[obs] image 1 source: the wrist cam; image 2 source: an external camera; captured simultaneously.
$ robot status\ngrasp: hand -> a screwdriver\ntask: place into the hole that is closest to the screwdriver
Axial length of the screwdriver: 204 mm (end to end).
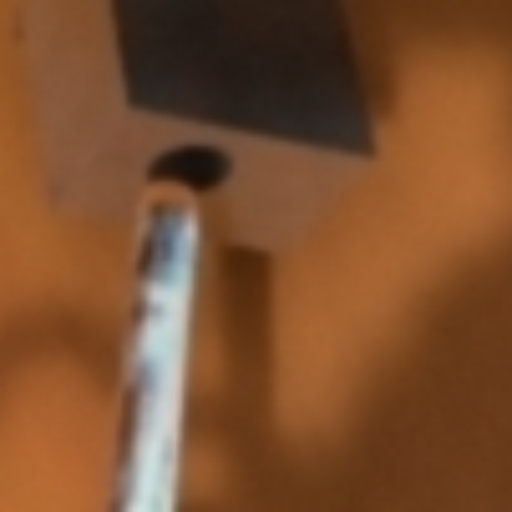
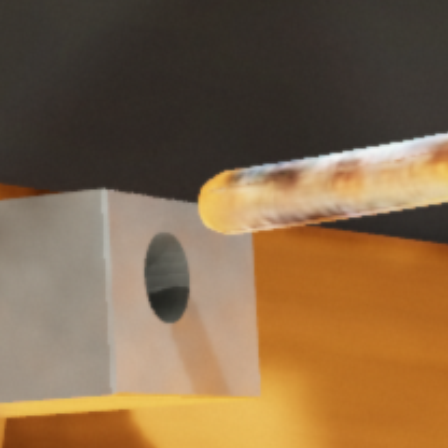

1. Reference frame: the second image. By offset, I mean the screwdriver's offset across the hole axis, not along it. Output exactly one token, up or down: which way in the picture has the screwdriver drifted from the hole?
up

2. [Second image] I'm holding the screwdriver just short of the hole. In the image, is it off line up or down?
up

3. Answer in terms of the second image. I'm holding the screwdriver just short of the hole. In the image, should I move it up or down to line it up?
down

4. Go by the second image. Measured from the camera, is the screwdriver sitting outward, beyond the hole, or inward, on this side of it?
Inward

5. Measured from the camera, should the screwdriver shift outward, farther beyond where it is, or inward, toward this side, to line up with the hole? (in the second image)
Outward

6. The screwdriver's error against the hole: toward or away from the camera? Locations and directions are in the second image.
Toward

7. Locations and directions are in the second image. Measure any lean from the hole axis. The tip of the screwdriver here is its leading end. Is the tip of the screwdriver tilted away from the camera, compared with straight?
Yes

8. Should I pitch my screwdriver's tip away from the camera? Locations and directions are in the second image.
No.

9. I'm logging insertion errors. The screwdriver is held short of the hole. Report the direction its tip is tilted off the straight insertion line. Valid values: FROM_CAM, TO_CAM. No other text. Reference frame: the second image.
FROM_CAM
